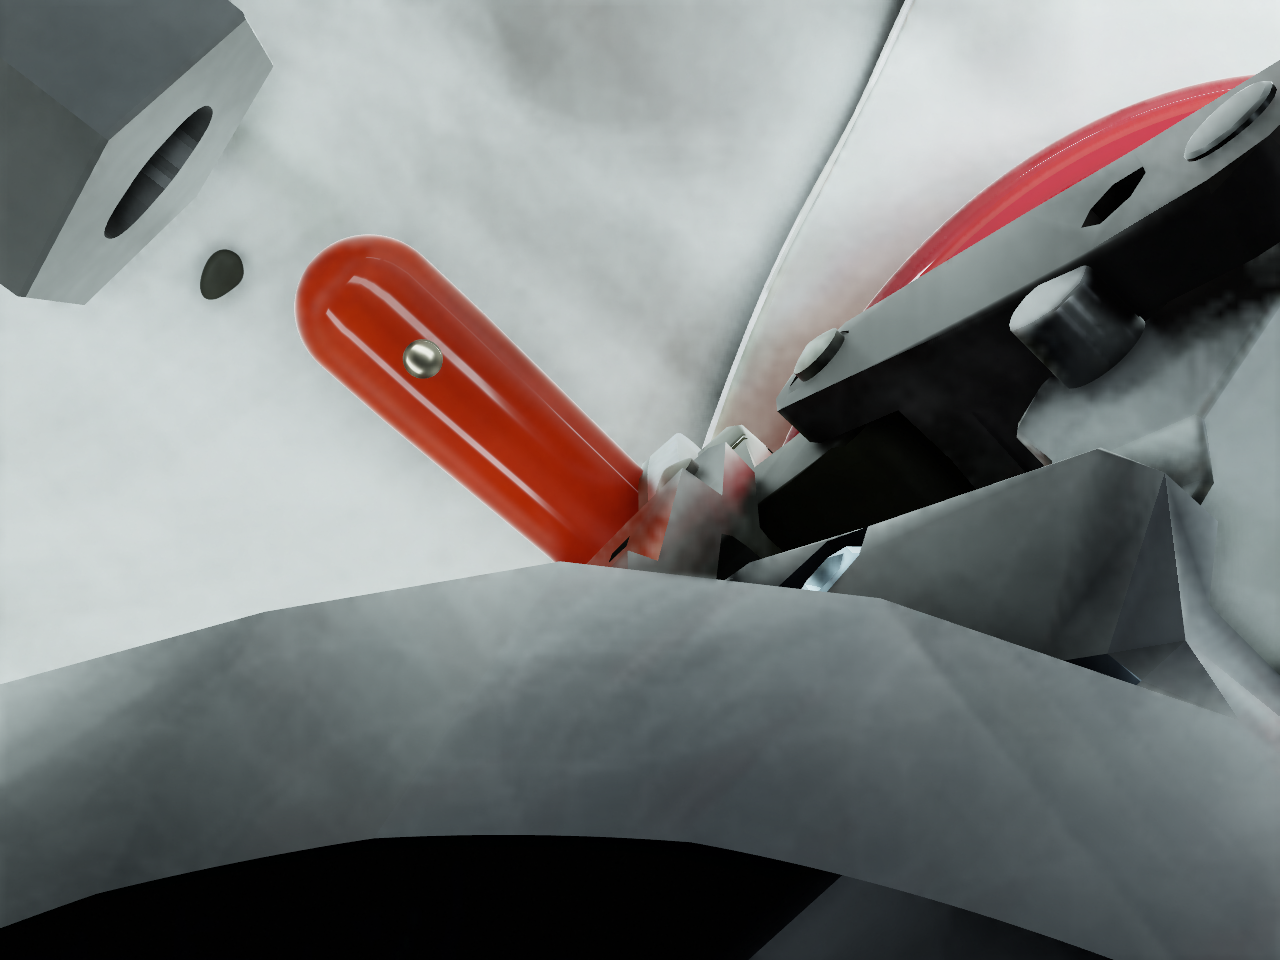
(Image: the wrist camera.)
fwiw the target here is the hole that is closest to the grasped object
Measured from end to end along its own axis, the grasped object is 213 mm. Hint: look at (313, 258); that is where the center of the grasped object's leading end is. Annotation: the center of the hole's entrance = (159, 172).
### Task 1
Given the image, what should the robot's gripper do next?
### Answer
Swing the grasped object's tail end 4° up in the image and 6° closer to the camera, pivoting on its leading end. Shift the grasped object 0.3 cm down in the image and 0.2 cm closer to the camera. Then push it straight in.
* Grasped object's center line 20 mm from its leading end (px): (443, 375)
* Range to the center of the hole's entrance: 15.1 cm
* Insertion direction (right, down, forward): [-0.77, -0.61, -0.19]
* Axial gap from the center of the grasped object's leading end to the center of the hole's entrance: 1.8 cm
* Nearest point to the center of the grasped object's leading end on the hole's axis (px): (295, 278)
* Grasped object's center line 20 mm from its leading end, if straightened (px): (452, 365)
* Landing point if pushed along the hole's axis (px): (180, 154)
